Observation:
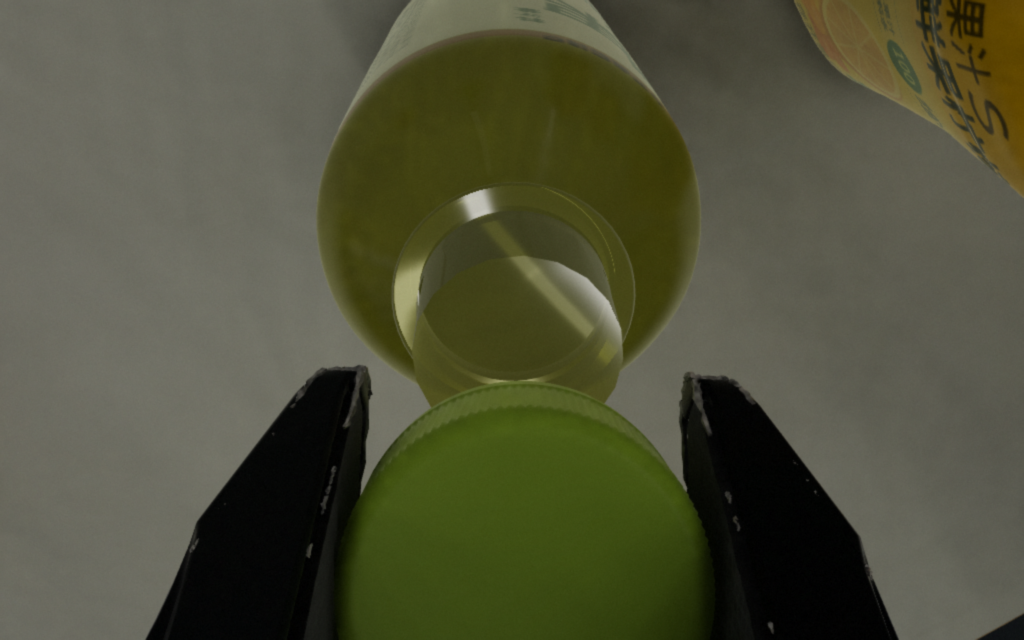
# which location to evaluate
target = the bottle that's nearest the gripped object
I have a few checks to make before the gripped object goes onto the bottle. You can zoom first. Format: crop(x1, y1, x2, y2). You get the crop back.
crop(320, 10, 950, 640)
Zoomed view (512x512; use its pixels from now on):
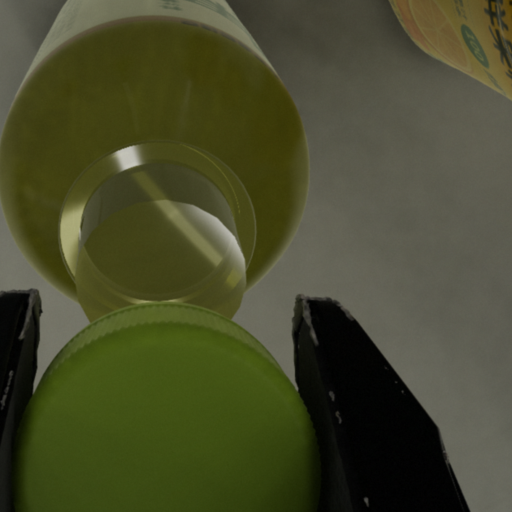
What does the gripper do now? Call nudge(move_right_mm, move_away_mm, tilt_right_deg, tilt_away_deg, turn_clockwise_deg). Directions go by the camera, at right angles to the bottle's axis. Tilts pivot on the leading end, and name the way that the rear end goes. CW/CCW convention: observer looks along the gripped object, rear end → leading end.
nudge(0.7, -4.6, 0, 22, 0)
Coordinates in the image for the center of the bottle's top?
(161, 280)
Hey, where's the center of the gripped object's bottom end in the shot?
(163, 431)
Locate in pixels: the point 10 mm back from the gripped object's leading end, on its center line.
(165, 456)
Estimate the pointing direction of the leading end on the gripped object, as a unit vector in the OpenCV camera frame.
[-0.01, -0.04, 1.00]
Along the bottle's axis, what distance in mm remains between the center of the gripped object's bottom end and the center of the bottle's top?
29.1 mm
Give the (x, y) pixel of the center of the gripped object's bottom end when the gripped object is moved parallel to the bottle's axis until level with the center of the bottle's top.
(157, 309)
